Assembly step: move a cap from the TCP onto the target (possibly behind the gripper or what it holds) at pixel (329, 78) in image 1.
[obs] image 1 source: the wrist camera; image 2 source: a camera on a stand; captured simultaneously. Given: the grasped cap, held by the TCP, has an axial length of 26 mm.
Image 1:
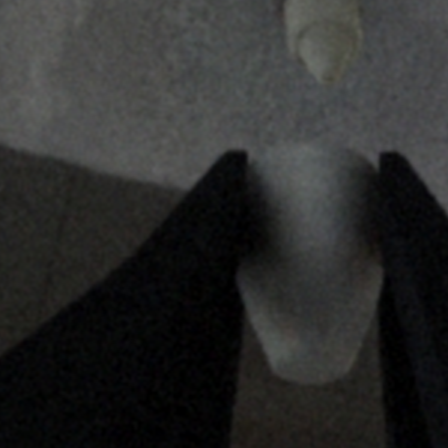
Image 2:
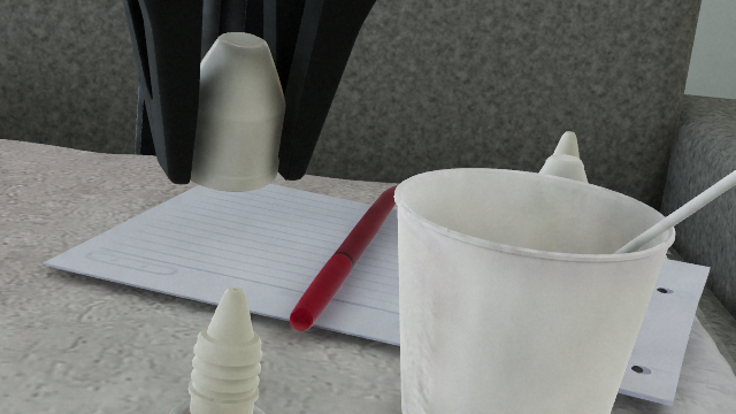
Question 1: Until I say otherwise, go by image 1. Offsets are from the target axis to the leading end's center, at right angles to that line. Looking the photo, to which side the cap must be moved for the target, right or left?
Right

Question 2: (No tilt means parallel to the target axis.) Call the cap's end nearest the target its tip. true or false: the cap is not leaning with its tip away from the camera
true
